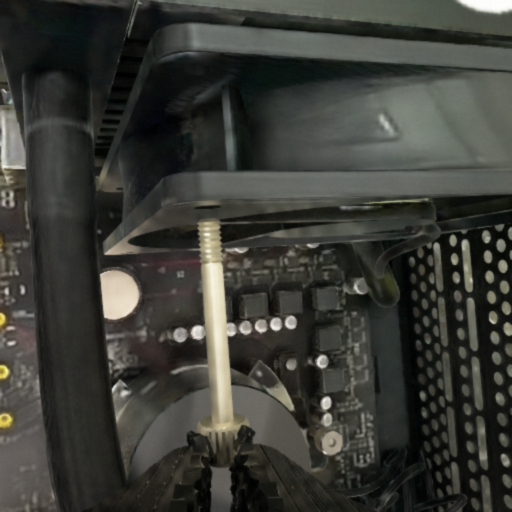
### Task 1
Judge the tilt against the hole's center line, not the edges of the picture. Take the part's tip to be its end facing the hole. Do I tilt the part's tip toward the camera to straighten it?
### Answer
No.
